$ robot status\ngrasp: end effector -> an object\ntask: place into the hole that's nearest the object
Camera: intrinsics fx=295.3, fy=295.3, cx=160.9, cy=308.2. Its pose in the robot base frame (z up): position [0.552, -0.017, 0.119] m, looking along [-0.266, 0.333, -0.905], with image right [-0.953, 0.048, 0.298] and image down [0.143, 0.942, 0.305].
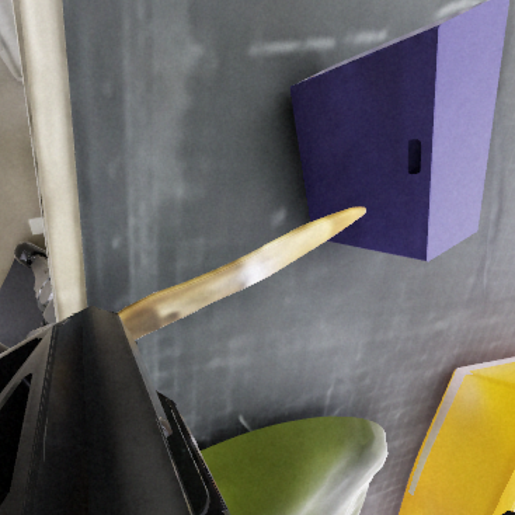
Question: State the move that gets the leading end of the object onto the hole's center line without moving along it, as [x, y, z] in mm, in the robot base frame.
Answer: [1.1, -2.6, -8.1]
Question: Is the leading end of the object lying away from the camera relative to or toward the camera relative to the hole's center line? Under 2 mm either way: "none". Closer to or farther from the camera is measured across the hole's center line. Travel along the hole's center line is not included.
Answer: toward
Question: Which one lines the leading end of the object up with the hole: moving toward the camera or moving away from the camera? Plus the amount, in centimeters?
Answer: away, 0.61 cm
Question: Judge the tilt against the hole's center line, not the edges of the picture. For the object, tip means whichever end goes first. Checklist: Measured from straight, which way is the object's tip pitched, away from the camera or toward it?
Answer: The tip is pitched 10° toward the camera.
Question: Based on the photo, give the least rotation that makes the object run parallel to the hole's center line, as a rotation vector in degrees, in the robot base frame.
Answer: [4, -9, -3]
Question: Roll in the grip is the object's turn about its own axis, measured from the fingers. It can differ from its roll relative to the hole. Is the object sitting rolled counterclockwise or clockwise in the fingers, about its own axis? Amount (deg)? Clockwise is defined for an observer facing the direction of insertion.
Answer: clockwise, 27 degrees
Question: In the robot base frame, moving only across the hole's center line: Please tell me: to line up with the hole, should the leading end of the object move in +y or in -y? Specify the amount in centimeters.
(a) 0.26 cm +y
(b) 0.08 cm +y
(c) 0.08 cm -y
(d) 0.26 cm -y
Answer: d
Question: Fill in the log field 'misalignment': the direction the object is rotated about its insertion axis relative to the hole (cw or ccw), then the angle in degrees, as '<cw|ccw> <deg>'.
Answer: cw 23
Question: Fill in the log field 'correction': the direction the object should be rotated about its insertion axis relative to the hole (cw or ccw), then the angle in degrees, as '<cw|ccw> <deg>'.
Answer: ccw 23
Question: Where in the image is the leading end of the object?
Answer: [367, 208]
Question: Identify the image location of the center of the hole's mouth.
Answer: [414, 157]
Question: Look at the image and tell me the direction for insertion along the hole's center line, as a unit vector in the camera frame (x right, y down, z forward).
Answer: [0.86, -0.49, 0.12]
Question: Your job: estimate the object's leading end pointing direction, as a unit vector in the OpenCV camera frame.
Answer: [0.88, -0.46, -0.06]
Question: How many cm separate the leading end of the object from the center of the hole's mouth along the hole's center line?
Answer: 2.78 cm
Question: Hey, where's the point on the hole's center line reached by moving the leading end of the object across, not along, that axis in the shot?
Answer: [339, 199]
